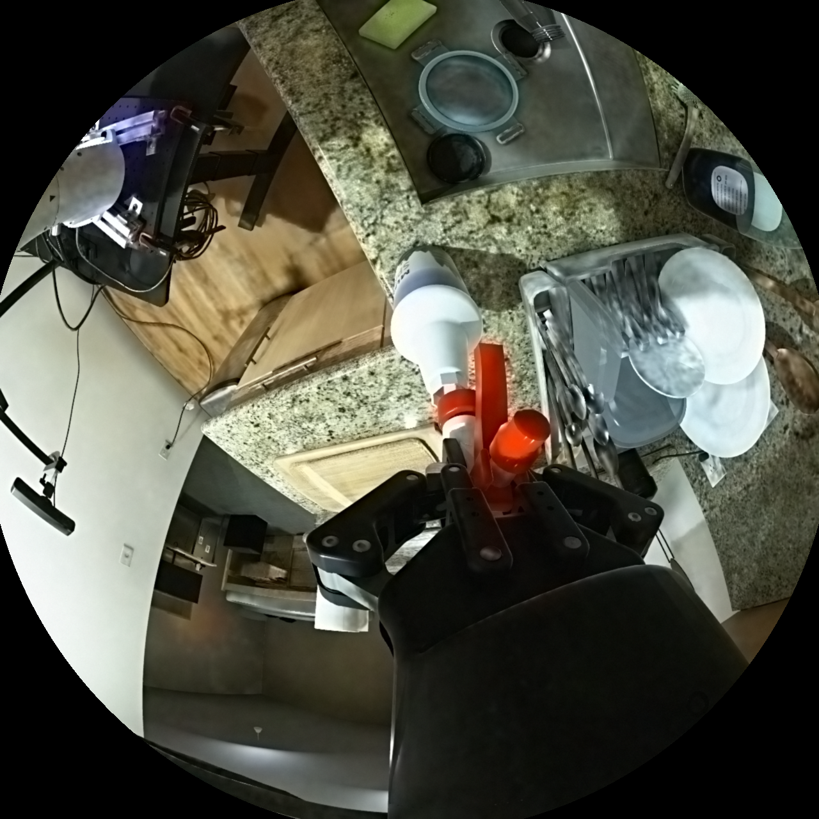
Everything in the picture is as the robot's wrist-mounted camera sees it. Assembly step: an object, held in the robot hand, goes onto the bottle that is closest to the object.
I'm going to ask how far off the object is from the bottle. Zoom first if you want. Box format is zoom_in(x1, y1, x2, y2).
zoom_in(370, 330, 540, 500)
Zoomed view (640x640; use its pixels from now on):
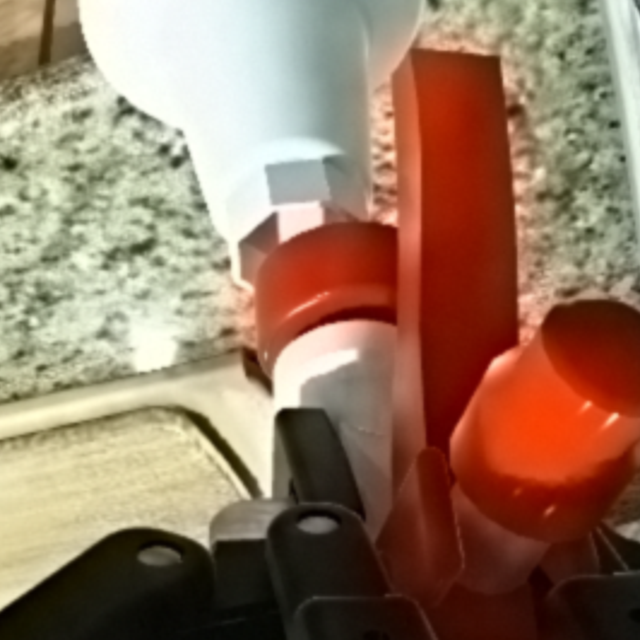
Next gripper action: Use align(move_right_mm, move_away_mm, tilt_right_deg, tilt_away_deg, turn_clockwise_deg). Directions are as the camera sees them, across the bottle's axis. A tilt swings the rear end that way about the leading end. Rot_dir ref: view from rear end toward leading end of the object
align(-6.8, 0.3, 3, -3, 0)
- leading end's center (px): (346, 286)
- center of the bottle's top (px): (301, 255)
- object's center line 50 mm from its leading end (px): (376, 542)
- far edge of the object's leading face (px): (355, 342)
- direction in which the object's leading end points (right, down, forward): [0.01, -0.77, 0.64]
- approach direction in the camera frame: [-0.03, -0.73, 0.68]
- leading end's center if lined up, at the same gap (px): (308, 294)
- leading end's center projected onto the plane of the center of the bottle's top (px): (338, 246)
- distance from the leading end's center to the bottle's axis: 6.9 mm
